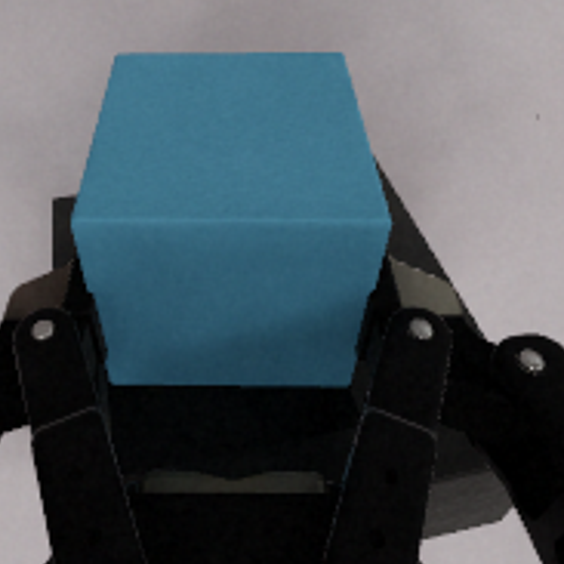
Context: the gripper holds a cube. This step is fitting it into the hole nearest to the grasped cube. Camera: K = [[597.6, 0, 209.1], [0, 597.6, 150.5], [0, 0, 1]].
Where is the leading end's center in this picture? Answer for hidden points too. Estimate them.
(229, 287)
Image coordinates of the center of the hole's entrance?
(212, 334)
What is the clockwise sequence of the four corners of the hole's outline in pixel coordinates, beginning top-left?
(91, 263), (288, 232), (364, 425), (104, 480)
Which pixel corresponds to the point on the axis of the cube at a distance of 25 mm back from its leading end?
(229, 228)
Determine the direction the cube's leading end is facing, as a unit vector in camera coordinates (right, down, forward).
[0.02, 0.76, 0.65]
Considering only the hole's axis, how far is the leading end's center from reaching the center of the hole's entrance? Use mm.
5.6 mm
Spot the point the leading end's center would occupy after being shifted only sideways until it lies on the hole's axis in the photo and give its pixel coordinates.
(212, 323)
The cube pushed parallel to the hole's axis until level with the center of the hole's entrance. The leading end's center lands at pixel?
(228, 298)
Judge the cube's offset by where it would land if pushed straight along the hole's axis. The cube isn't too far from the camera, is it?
Yes, it is.
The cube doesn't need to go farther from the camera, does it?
No, it doesn't.
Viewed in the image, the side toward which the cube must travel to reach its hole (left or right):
Left
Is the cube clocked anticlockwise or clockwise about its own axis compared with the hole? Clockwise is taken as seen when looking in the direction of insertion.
Clockwise
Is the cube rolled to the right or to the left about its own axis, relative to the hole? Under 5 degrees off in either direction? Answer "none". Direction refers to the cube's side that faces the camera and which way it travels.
Left
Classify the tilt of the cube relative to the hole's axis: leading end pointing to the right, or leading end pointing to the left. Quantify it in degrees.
Right, 0.6 degrees
